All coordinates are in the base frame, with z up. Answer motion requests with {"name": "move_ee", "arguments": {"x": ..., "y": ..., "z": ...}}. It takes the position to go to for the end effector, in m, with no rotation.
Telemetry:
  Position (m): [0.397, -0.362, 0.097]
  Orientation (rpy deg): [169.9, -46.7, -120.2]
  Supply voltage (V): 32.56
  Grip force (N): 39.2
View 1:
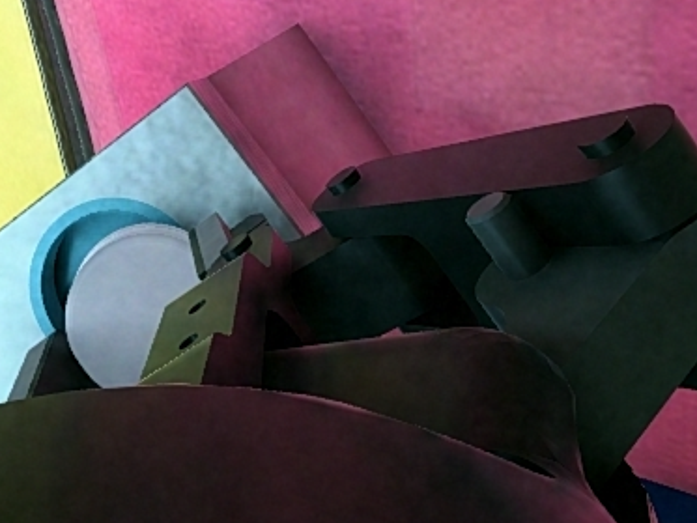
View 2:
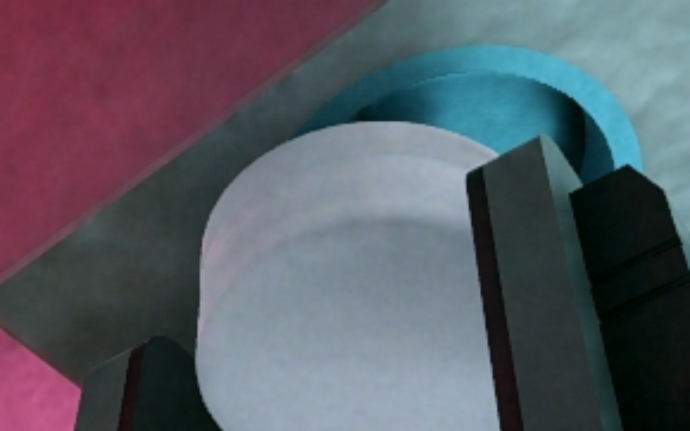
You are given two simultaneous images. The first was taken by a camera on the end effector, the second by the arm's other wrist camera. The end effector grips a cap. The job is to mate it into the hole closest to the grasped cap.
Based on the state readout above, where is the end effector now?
[0.397, -0.362, 0.097]
